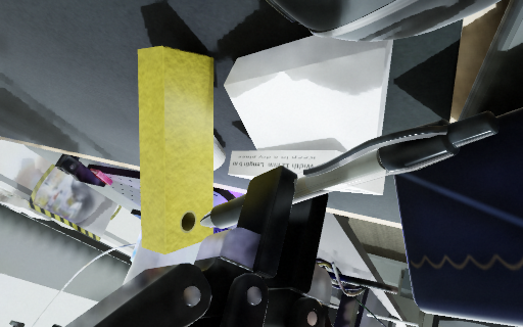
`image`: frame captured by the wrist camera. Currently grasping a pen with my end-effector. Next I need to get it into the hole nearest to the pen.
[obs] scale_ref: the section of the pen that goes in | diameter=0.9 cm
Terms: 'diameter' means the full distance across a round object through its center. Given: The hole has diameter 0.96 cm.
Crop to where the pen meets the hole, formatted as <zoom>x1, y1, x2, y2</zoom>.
<zoom>170, 170, 280, 280</zoom>
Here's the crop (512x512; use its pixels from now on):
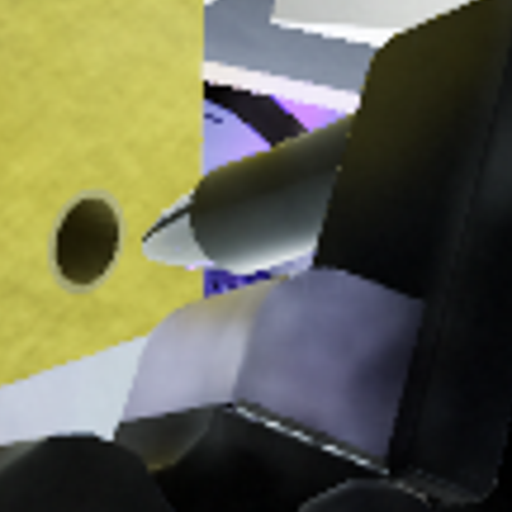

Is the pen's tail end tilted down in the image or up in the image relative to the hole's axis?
up

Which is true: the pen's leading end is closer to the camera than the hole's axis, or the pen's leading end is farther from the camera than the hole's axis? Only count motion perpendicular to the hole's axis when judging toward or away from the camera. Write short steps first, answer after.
Leading end at [156, 244], hole at [87, 241]
Gap along the axis ≈ 6.6 mm
Pushed straight in, it lands at [113, 234]
Its miss has a component of 23.1 px farther from the camera
Scale that way ≈ 6.29 px/mm
Offset = 23.1 / 6.29 = 3.7 mm
Answer: farther

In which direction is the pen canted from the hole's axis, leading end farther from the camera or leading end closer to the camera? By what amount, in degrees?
farther, 23°
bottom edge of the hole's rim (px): [76, 285]
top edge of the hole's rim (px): [98, 197]
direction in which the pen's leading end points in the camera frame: [-0.58, 0.28, 0.77]
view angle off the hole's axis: 46°
